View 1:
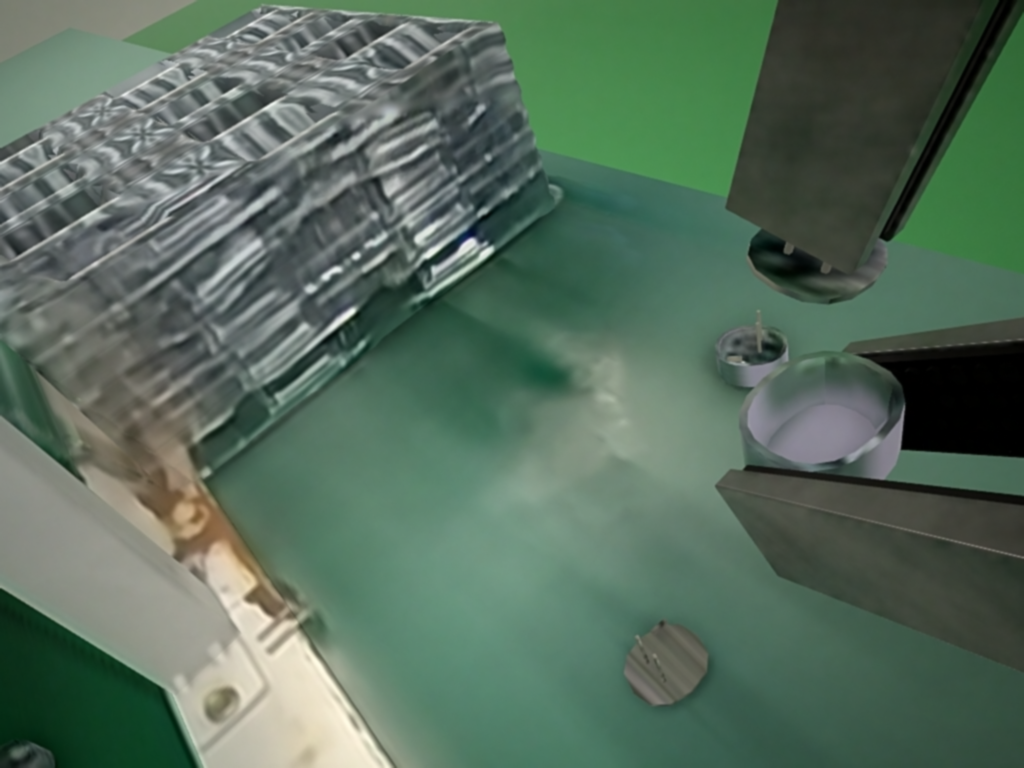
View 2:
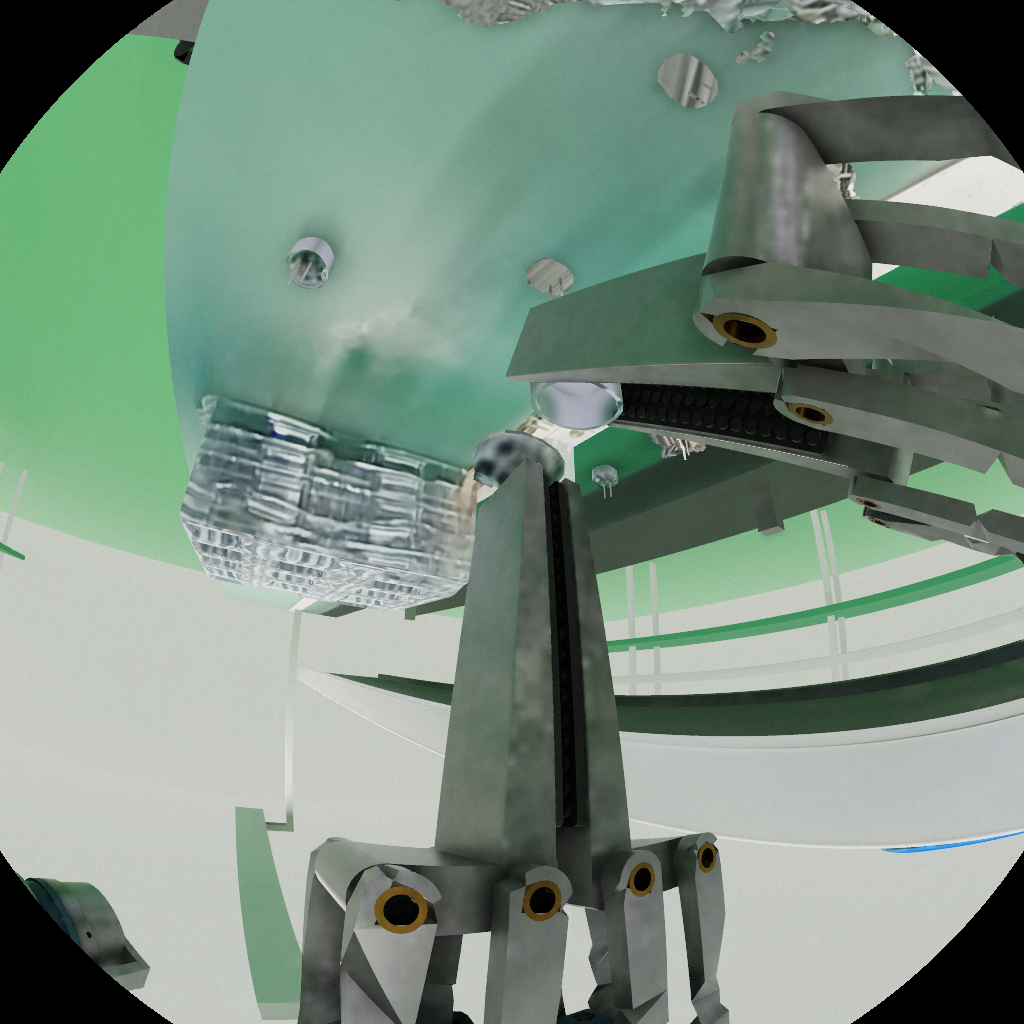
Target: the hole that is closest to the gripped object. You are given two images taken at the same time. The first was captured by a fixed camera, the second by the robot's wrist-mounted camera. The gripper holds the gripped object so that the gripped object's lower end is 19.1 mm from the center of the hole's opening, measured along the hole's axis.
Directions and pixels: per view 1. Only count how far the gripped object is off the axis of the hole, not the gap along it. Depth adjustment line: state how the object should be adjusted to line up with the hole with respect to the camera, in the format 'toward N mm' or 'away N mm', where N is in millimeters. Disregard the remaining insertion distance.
toward 16 mm
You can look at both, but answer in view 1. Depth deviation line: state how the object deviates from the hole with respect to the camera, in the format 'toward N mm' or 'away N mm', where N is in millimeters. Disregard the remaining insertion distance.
away 16 mm
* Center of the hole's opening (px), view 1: [819, 407]
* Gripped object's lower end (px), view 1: [815, 257]
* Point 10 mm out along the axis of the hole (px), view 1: [818, 366]
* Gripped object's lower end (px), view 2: [519, 463]
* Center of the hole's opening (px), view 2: [578, 405]
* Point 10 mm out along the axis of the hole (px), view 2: [580, 435]
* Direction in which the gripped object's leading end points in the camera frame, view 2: [0.02, -0.78, 0.63]
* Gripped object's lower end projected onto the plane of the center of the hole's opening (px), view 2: [520, 403]
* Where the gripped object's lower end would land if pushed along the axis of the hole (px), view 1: [816, 340]
